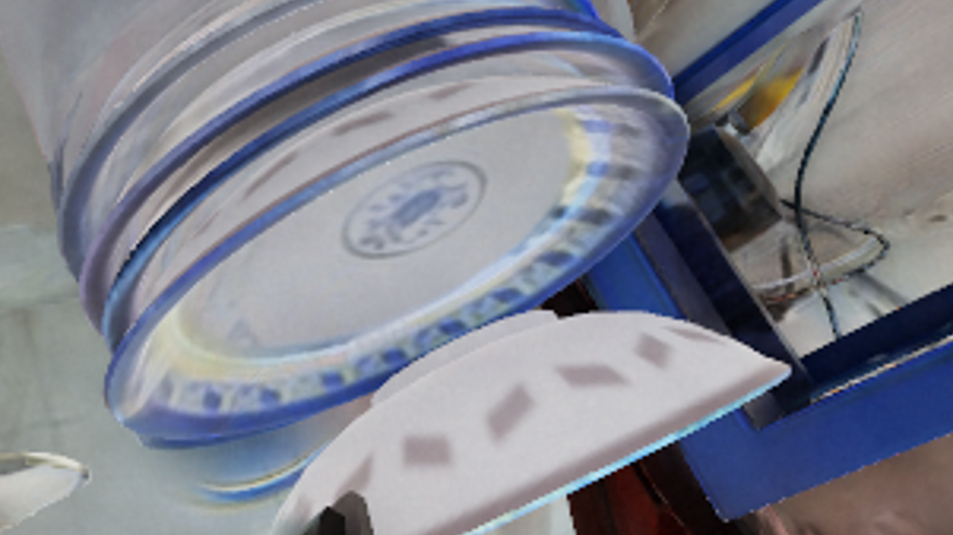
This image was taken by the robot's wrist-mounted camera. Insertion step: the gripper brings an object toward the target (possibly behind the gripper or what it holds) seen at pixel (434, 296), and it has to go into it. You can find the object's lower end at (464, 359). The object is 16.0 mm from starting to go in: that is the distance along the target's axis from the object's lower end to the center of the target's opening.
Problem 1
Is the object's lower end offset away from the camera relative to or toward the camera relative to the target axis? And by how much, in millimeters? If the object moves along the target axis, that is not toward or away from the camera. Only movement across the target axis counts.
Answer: Hard to tell from this view: probably between 25 mm away and 39 mm away. I'd look again from closer, or from another side.
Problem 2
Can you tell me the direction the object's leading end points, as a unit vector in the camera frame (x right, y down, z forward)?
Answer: [-0.42, -0.85, 0.32]
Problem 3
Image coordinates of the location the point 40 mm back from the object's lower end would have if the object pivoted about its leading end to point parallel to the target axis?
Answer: (518, 467)
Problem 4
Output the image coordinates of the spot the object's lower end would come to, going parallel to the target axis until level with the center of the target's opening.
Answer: (445, 320)
